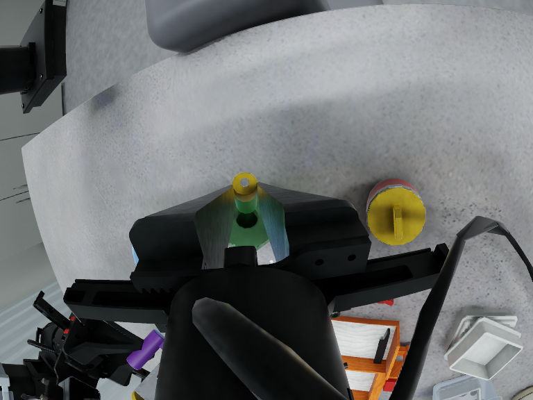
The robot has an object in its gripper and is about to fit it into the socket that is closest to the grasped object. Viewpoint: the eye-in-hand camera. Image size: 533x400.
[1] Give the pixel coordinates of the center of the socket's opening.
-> (246, 216)
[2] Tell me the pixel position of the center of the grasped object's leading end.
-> (246, 204)
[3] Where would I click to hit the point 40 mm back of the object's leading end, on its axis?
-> (244, 185)
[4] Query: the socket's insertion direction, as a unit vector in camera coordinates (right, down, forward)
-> [-0.05, 0.31, 0.95]
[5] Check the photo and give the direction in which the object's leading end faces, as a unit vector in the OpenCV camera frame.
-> [-0.05, 0.32, 0.95]
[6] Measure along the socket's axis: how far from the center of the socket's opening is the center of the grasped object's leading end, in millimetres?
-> Can't tell exactly from nearly end-on: roughly 2 to 25 mm. A look from the side would help.
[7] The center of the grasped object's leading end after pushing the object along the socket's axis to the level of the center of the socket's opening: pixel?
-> (246, 208)
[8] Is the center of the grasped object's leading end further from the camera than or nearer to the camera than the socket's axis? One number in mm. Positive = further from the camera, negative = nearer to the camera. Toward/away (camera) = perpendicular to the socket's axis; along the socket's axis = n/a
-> 7
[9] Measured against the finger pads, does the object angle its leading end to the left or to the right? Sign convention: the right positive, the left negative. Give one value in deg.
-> -3
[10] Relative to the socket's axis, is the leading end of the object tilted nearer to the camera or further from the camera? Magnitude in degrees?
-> nearer, 1 degree
